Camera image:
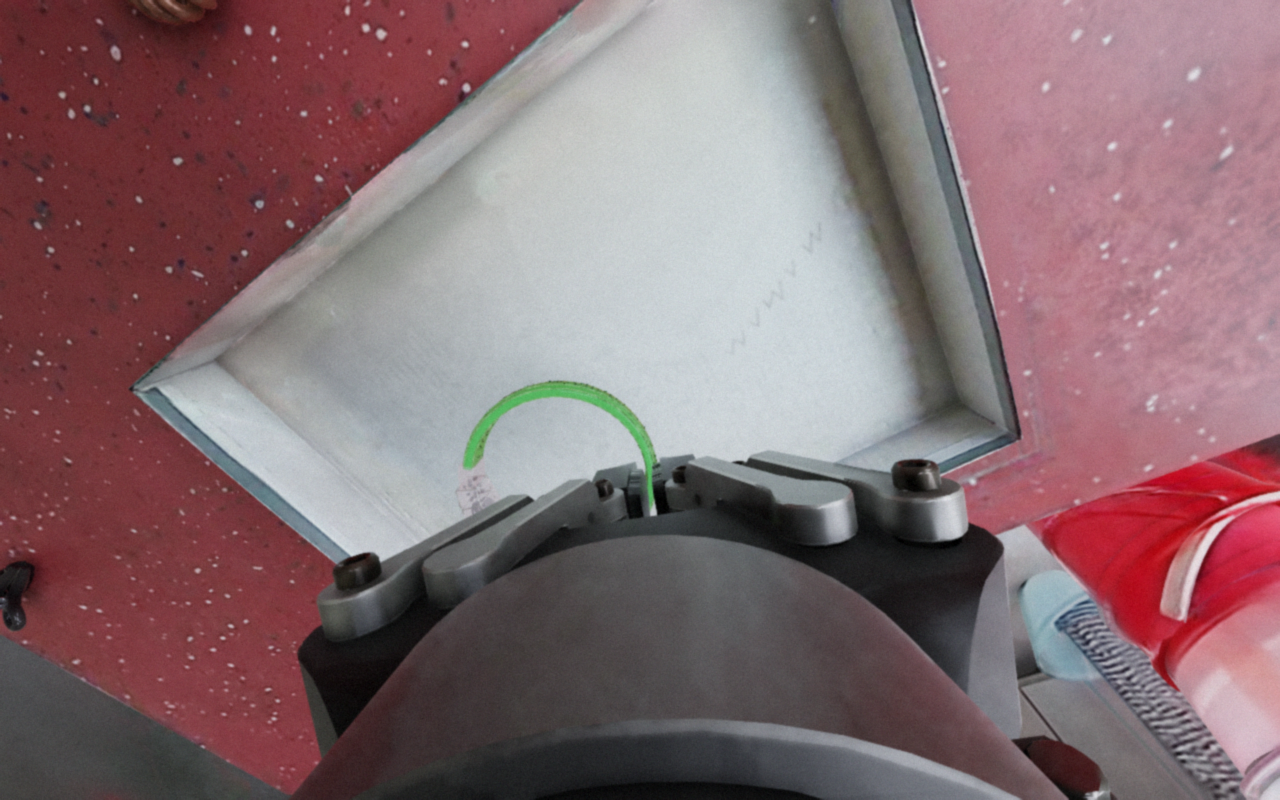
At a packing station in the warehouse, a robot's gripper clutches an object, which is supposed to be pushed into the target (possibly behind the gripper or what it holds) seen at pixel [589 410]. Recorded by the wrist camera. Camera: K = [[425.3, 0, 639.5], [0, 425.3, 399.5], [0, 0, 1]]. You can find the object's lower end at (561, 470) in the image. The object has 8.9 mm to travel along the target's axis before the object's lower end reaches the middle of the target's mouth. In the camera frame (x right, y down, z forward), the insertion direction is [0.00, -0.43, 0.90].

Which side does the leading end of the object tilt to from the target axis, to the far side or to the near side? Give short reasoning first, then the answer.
If it were straight, the object would be seen about 36° from end-on
It's seen about 25° from end-on
Its rear end leans 36 - 25 = 11° to the near side, so its leading end points to the far side
=> Far side

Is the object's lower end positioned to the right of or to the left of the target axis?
Left

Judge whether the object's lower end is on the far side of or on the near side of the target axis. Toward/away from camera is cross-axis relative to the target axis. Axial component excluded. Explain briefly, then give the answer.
Leading end at (561, 470), target at (589, 410)
Gap along the axis ≈ 8.9 mm
Pushed straight in, it lands at (565, 458)
Its miss has a component of 52.0 px to the far side
Scale that way ≈ 2.06 px/mm
Offset = 52.0 / 2.06 = 25.2 mm
=> Far side
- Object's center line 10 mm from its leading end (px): (557, 480)
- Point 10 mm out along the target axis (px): (586, 422)
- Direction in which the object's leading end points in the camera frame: [-0.03, -0.24, 0.97]
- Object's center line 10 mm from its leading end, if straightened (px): (557, 485)
